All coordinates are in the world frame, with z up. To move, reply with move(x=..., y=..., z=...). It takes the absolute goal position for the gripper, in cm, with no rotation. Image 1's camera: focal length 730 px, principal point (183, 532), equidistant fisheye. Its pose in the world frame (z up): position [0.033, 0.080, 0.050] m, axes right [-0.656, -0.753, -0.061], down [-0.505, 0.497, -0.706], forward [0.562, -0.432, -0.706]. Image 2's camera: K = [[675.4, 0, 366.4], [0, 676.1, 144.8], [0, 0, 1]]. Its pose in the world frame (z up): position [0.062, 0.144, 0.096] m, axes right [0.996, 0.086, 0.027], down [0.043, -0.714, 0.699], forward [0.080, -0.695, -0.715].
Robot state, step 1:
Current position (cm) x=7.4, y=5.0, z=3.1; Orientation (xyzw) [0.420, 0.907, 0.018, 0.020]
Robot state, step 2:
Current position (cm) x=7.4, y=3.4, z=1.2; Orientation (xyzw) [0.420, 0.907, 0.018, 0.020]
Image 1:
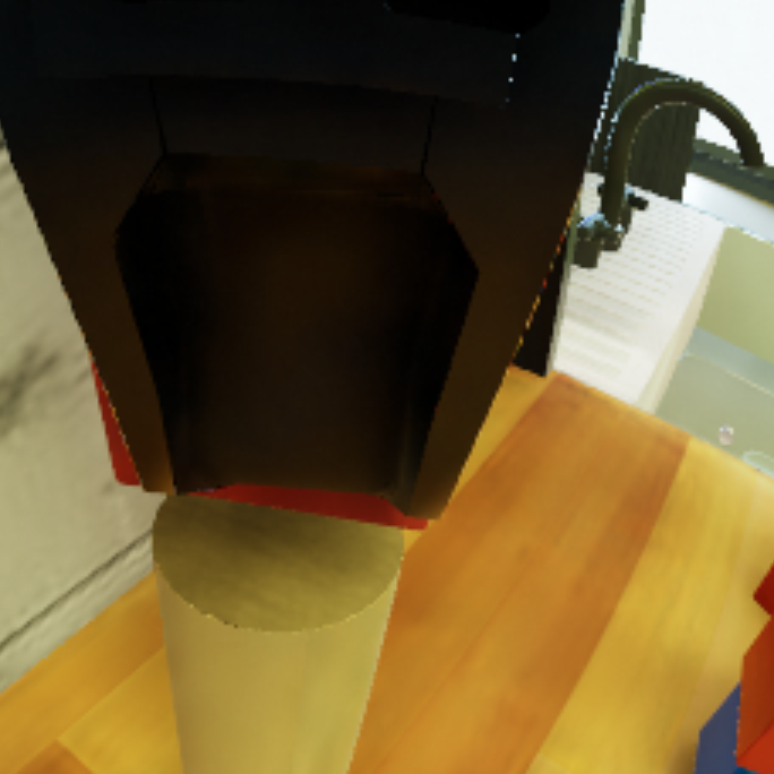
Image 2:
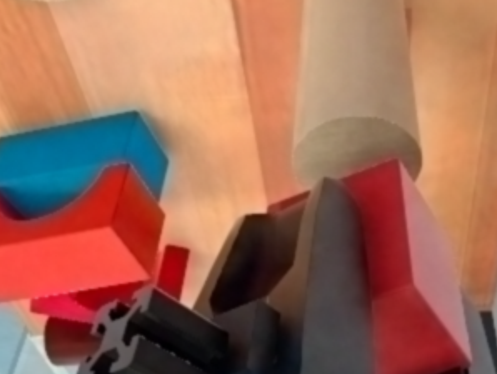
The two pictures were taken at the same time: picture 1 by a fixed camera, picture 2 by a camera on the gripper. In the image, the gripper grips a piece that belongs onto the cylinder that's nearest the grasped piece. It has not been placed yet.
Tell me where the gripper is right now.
x=7.4, y=3.4, z=1.2

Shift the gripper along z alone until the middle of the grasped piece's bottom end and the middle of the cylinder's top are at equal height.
move(x=7.4, y=3.4, z=-0.2)
